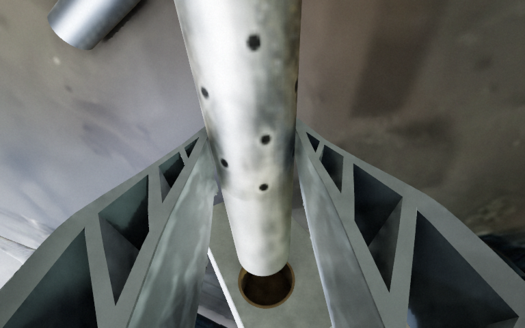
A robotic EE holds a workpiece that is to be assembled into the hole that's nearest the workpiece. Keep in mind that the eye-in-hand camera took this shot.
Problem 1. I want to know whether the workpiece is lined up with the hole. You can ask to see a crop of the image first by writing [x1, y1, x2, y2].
[80, 8, 400, 328]
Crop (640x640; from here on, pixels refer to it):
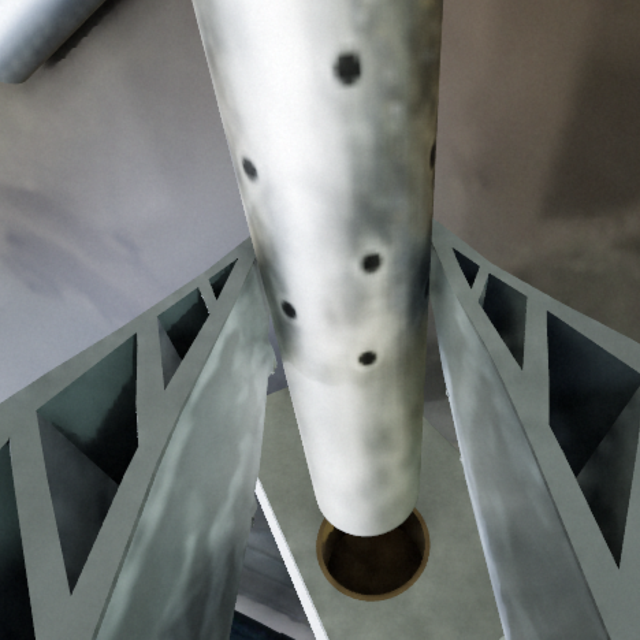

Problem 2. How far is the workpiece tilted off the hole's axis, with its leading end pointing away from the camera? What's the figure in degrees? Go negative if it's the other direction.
8

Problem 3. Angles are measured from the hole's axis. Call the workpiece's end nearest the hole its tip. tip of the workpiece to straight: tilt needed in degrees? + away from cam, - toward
-8°

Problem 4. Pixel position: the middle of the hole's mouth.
(372, 539)

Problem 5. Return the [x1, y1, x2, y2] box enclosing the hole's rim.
[321, 494, 424, 595]

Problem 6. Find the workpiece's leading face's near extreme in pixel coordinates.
(372, 536)

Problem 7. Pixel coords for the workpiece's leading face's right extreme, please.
(418, 477)

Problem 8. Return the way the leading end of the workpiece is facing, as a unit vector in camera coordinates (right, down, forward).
[0.05, 0.77, 0.64]

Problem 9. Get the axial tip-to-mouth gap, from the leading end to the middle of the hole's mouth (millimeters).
21

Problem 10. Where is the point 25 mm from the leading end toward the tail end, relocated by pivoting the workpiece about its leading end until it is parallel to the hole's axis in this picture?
(359, 398)

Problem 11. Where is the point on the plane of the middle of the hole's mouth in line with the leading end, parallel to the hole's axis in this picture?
(372, 538)
